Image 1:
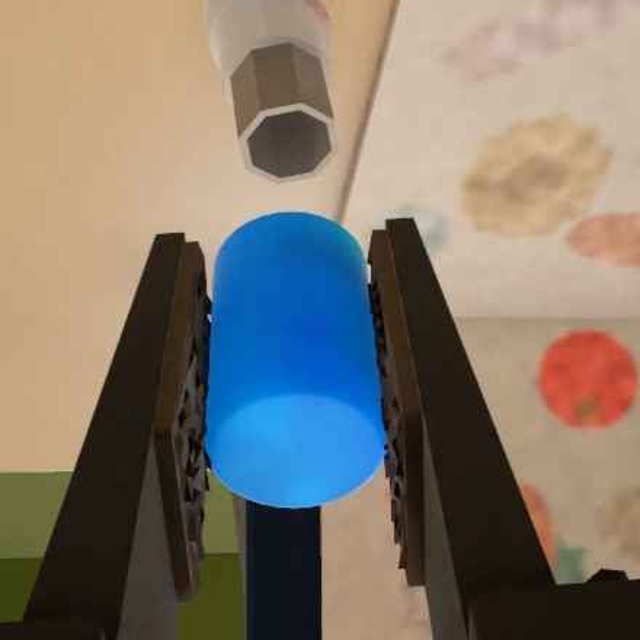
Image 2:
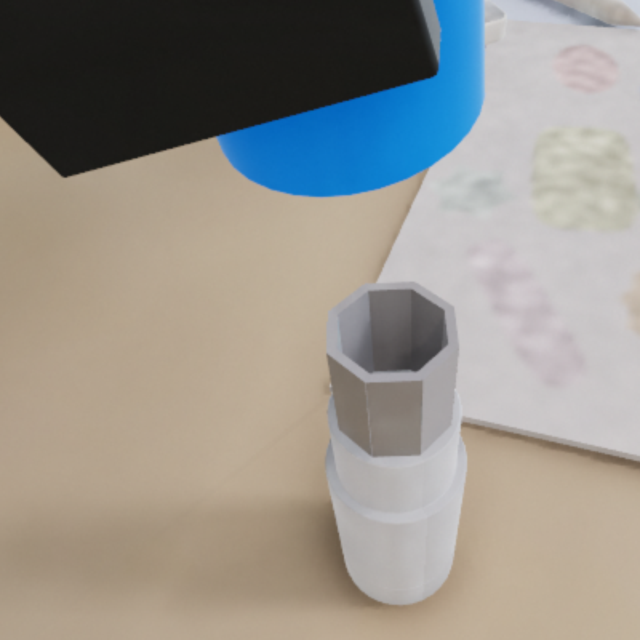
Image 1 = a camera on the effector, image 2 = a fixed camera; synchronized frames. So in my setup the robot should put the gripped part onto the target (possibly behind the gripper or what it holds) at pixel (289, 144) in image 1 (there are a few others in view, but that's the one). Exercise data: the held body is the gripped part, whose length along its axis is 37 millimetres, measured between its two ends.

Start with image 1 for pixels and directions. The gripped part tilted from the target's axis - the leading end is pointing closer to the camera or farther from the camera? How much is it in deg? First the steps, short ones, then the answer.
If it were straight, the gripped part would be seen about 46° from end-on
It's seen about 39° from end-on
Its rear end leans 46 - 39 = 7° closer to the camera, so its leading end points farther from the camera
Answer: Farther, 7°
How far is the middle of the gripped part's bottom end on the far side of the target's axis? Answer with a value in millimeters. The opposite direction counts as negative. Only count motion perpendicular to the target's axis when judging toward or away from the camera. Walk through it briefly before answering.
Image 1: leading end at (290, 271), target at (289, 144)
Image 2: leading end at (349, 104), target at (391, 329)
Let g be the gap along the axis, d the offset away from image 1's camera, and s the offset to the right in image 1
s ≈ -3.5 mm
In image 1 it looks 19.6 mm out along the axis: 0.63 g + 0.78 d + 0.01 s = 19.6
In image 2 it looks -3.2 mm across the axis (right is positive): 1.0 d + 0.03 s = -3.2
Solving: g = 35.0 mm, d = -3.1 mm
Answer: -3.1
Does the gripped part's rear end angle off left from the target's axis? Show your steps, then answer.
Leading end at (290, 271)
30 mm back along its center line: (295, 412)
If it were straight, that would be at (315, 425)
The difference has a component of 16.9 px left
At about 7.34 px/mm, that's 16.9 / 7.34 = 2.3 mm
Its rear end leans asin(2.3 / 30) = 4° that way, so its leading end points right
Answer: Yes
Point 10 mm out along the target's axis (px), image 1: (296, 180)
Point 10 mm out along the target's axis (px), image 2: (389, 276)
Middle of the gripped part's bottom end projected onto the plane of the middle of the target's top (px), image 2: (368, 349)
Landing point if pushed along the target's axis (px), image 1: (268, 135)
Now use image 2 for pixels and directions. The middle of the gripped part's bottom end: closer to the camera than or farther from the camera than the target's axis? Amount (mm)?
Closer, 3.3 mm
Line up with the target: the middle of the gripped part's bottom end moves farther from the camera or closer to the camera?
Farther
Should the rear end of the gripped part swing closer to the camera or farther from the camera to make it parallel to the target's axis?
Farther
